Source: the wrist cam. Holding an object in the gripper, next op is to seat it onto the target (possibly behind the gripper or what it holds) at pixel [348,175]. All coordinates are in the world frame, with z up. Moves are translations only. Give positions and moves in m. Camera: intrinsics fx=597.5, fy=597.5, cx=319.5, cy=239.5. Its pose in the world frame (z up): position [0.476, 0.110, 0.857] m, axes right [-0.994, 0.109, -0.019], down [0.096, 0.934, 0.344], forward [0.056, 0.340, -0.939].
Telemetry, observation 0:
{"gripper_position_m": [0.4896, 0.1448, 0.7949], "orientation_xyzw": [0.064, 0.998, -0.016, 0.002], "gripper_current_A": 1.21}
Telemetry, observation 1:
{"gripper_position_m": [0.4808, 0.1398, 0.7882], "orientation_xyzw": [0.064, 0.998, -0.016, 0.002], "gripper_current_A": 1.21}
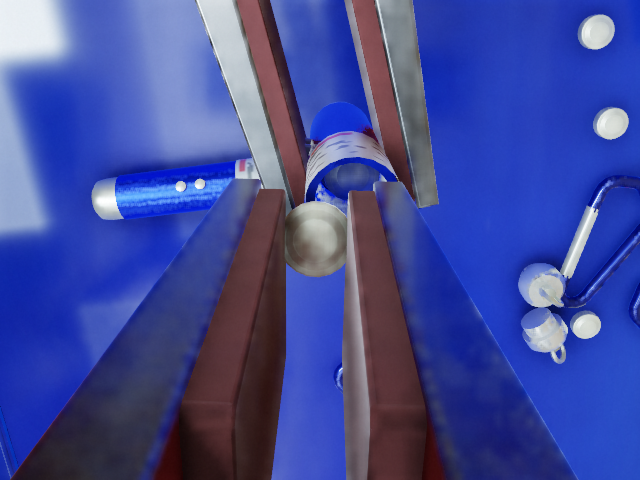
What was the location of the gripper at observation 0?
[0.4896, 0.1448, 0.7949]
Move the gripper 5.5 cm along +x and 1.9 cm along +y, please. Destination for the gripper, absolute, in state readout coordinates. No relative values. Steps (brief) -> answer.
Now at [0.4808, 0.1398, 0.7882]
Move by [0.0550, 0.0190, 0.0000]
x: 0.4808 + 0.0550 = 0.5358
y: 0.1398 + 0.0190 = 0.1588
z: 0.7882 + 0.0000 = 0.7882
Answer: [0.5358, 0.1588, 0.7882]
